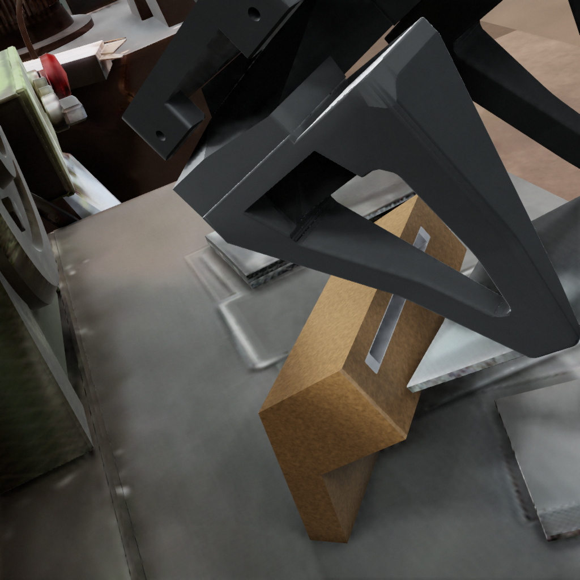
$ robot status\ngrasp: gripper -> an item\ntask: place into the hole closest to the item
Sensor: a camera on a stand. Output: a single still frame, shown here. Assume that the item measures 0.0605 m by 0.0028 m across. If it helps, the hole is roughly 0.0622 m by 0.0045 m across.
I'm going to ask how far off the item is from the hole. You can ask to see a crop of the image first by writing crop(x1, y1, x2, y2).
crop(230, 130, 580, 480)
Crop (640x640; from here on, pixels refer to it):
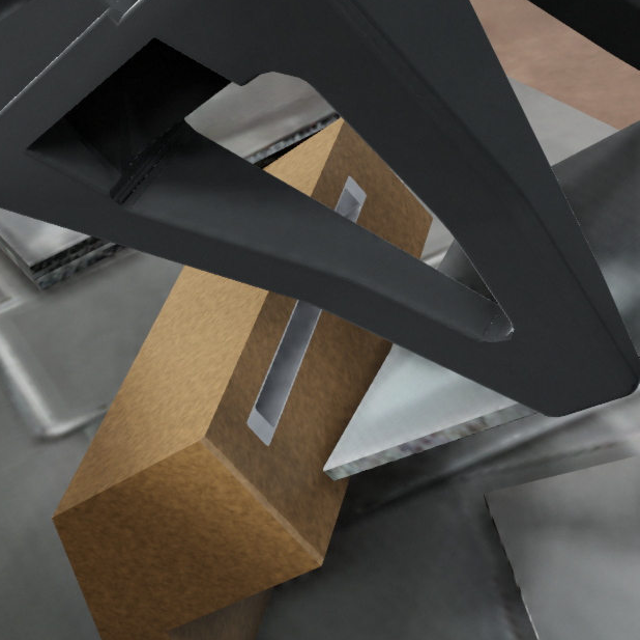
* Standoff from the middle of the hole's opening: 9.8 mm

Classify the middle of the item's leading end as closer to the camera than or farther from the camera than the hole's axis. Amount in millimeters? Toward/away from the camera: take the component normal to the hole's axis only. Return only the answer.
3.7 mm farther

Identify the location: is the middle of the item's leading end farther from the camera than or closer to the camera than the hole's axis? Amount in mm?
3.7 mm farther
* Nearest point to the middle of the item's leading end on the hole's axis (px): (359, 270)

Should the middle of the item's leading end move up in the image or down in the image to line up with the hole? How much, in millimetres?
12.7 mm up
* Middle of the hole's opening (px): (313, 296)

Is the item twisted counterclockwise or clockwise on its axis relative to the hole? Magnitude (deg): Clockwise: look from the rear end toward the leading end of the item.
0 degrees

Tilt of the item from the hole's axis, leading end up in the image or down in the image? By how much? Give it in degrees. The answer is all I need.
2 degrees up

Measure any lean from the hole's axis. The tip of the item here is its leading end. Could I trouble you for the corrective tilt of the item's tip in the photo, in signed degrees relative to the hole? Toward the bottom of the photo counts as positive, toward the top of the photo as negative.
+2°

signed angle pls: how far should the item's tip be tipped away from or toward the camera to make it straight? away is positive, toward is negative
-17°
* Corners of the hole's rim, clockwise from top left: (345, 187), (361, 205), (274, 428), (254, 408)
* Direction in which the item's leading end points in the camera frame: [-0.48, 0.30, 0.82]
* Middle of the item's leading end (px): (408, 334)
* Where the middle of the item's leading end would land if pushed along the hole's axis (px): (361, 359)
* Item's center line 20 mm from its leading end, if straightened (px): (512, 280)
